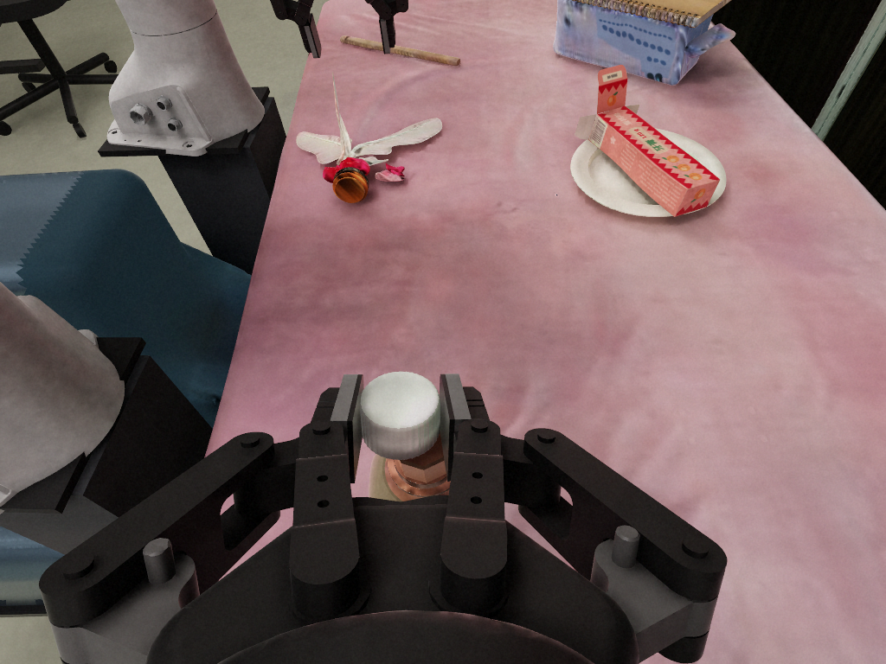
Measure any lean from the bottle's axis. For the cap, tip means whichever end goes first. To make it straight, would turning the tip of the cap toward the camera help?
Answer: No

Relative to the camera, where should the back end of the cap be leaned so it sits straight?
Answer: Toward the camera

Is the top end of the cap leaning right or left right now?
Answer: Right

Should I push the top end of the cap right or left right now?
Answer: Left

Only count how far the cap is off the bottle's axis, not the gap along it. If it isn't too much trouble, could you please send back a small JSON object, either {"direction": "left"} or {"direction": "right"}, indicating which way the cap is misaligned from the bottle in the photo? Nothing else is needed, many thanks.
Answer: {"direction": "left"}

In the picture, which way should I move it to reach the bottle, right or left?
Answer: right
